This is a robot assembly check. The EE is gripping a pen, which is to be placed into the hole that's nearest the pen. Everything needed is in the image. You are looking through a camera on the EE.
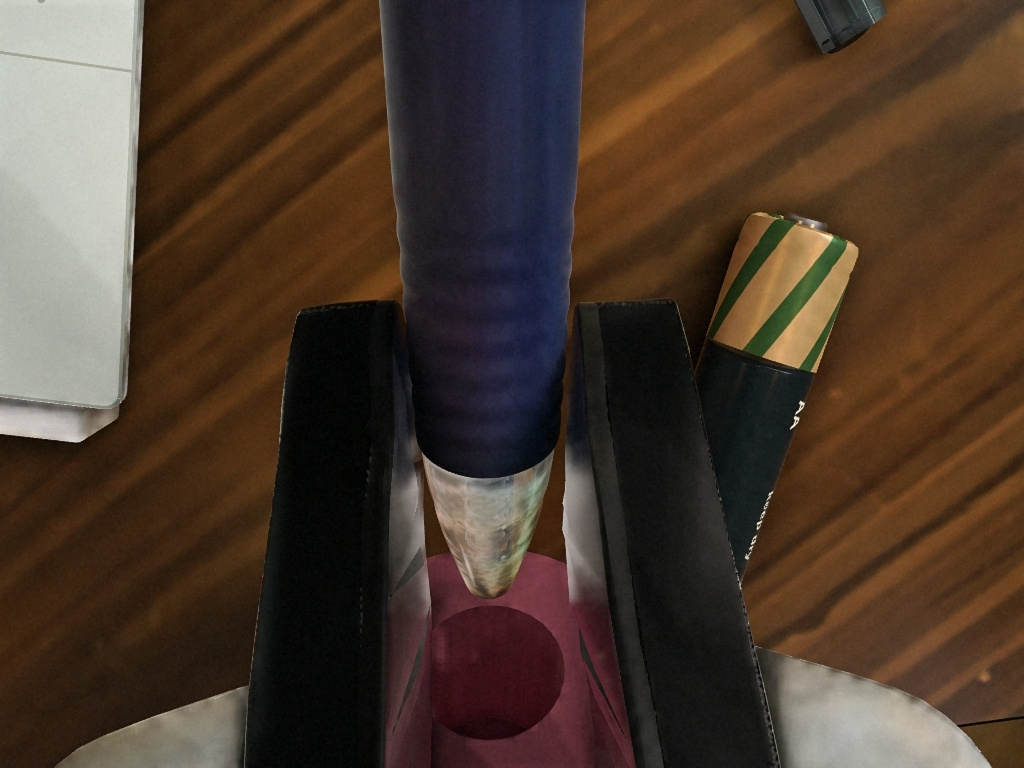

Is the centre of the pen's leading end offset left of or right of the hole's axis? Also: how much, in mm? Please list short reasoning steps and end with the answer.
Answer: Leading end at (489, 582), hole at (490, 668)
Gap along the axis ≈ 2.6 mm
Pushed straight in, it lands at (489, 602)
Its miss has a component of 2.8 px left
Scale that way ≈ 11.68 px/mm
Offset = 2.8 / 11.68 = 0.2 mm
Answer: 0.2 mm left
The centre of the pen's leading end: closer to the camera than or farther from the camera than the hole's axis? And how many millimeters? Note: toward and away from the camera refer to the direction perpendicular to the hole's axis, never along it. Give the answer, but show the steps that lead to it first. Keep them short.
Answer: Leading end at (489, 582), hole at (490, 668)
Gap along the axis ≈ 2.6 mm
Pushed straight in, it lands at (489, 602)
Its miss has a component of 65.8 px farther from the camera
Scale that way ≈ 9.5 px/mm
Offset = 65.8 / 9.5 = 6.9 mm
Answer: 6.9 mm farther
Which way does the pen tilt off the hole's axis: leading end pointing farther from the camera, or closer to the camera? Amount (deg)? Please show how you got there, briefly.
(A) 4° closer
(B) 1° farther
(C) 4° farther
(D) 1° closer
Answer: If it were straight, the pen would be seen about 41° from end-on
It's seen about 37° from end-on
Its tail end leans 41 - 37 = 4° closer to the camera, so its leading end points farther from the camera
Answer: C
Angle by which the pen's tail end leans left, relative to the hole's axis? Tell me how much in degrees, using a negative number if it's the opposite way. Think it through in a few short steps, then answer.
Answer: Leading end at (489, 582)
30 mm back along its center line: (486, 303)
If it were straight, that would be at (496, 285)
The difference has a component of 9.7 px left
At about 14.94 px/mm, that's 9.7 / 14.94 = 0.6 mm
Its tail end leans asin(0.6 / 30) = 1° that way, so its leading end points right
Answer: +1
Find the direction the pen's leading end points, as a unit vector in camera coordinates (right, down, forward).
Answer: [-0.01, 0.75, 0.66]
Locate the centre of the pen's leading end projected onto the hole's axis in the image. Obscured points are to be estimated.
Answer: (491, 648)
